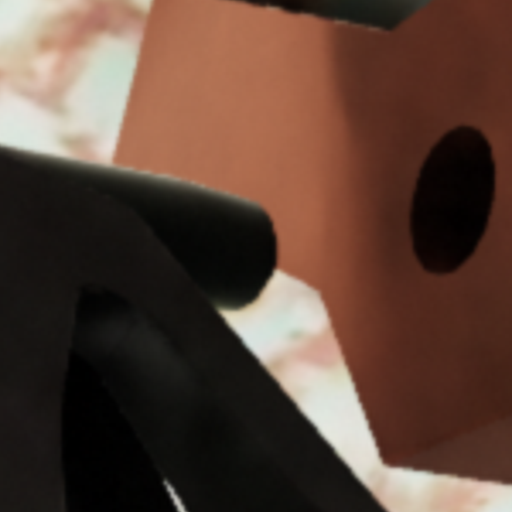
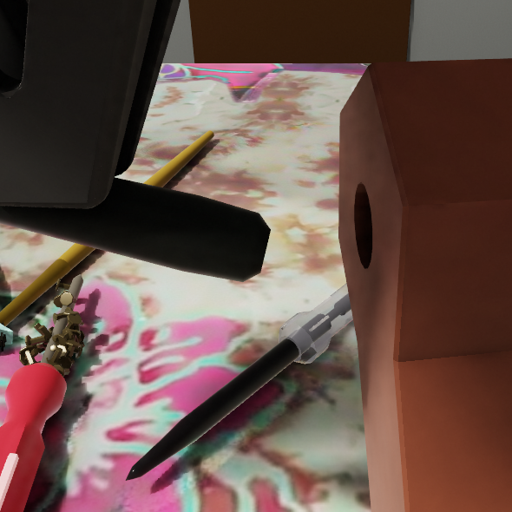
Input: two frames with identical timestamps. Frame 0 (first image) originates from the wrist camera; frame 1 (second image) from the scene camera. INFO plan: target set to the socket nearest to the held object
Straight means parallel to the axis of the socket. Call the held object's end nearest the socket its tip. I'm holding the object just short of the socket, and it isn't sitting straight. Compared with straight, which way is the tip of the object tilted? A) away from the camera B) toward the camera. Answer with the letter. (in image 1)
A

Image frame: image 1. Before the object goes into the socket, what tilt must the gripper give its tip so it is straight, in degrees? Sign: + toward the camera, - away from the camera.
+17.8°

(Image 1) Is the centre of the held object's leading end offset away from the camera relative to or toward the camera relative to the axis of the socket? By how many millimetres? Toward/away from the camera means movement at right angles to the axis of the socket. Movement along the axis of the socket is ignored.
4.1 mm away

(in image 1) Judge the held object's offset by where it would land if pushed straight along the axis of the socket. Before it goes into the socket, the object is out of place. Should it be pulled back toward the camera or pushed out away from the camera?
Pulled back
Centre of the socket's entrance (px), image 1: [451, 200]
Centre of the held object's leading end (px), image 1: [252, 258]
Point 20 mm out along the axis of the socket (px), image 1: [245, 152]
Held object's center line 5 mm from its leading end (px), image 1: [209, 249]
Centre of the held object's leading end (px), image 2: [265, 251]
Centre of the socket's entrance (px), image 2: [362, 225]
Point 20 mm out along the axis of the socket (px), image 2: [229, 234]
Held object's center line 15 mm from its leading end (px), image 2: [154, 225]
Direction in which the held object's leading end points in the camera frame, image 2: [0.97, 0.23, 0.10]
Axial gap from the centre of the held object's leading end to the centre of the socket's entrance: 15.3 mm
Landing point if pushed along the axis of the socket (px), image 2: [377, 243]
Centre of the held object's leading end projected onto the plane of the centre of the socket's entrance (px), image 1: [407, 289]
